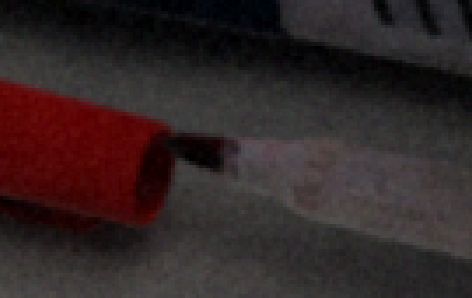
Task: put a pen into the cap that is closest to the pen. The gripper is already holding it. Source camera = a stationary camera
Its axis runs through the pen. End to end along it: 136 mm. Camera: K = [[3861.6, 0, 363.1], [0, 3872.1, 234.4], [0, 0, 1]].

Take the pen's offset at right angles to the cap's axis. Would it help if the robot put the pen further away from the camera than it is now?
Yes

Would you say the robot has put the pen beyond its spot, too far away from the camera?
No
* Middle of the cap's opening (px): [154, 175]
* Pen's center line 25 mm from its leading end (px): [396, 196]
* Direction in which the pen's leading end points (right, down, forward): [-0.92, -0.22, 0.32]
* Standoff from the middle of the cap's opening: 1.2 mm
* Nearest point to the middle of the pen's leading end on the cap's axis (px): [165, 178]
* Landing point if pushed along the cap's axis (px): [154, 139]
